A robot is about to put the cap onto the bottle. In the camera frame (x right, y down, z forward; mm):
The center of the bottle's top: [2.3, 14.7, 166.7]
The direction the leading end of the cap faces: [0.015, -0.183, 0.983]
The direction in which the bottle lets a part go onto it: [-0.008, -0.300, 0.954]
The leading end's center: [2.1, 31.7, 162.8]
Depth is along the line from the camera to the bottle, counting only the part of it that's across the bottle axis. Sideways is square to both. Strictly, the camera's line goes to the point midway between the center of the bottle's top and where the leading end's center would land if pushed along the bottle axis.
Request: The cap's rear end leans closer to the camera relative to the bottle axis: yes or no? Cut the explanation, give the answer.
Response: Yes
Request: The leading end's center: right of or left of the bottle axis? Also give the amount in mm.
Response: Left, 1 mm
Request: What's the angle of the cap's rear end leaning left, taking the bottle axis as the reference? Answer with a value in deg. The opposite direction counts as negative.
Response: 1.0
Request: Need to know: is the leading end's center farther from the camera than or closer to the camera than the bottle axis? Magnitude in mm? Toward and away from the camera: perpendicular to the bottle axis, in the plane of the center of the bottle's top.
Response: Farther, 15 mm
